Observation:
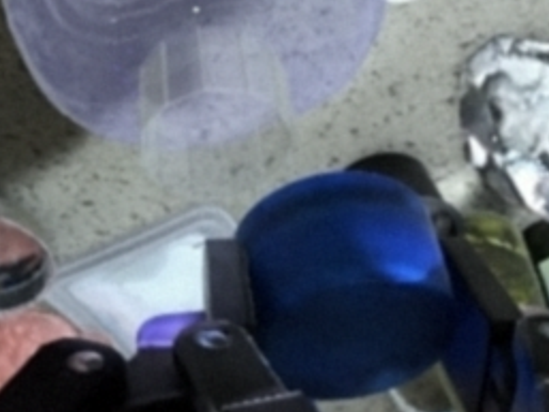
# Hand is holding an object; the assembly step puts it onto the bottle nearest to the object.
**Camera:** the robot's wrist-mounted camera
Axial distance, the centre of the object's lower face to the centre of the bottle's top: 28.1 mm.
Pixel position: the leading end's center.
[331, 239]
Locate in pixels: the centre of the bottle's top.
[218, 147]
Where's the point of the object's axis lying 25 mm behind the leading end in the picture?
[350, 341]
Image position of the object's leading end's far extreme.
[336, 297]
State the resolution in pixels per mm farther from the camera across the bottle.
3.2
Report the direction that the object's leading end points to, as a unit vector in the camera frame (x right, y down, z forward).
[-0.05, -0.73, 0.68]
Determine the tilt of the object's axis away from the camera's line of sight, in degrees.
51 deg
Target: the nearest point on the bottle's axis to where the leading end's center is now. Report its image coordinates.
[228, 244]
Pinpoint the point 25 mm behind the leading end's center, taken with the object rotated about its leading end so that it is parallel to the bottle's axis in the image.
[352, 342]
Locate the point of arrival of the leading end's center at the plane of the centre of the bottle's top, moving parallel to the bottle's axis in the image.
[310, 144]
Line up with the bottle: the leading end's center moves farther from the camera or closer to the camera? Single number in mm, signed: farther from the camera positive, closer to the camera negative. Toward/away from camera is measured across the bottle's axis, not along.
-3.9
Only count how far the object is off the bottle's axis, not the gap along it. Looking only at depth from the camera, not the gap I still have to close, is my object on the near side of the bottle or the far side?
It's on the far side.
